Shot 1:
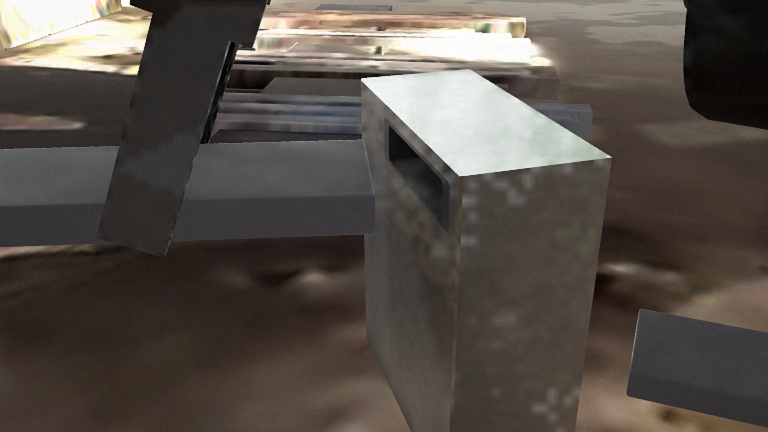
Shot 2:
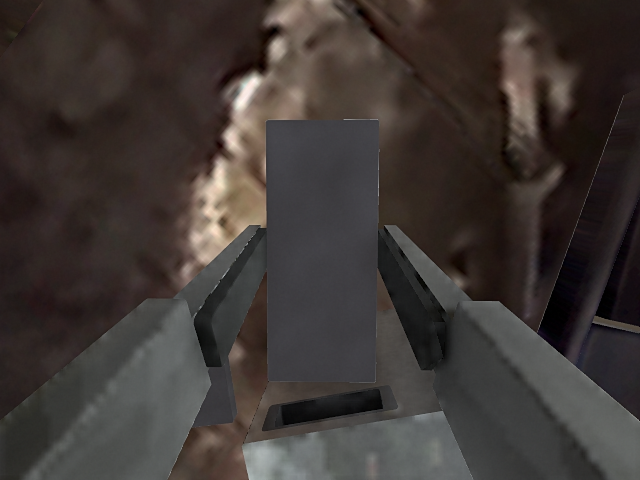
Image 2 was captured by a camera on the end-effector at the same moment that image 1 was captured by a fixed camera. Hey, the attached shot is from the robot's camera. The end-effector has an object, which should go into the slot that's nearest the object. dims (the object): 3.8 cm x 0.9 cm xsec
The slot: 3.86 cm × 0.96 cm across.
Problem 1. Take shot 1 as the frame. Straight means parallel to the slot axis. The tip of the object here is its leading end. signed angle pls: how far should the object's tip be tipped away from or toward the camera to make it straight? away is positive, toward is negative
+11°
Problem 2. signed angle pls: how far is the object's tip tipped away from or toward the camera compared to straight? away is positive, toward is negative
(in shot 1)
-11°
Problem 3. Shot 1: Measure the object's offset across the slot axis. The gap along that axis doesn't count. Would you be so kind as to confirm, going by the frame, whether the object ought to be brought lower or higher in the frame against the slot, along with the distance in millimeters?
Higher, 1.9 mm
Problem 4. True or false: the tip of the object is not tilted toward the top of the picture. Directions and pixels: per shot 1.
True
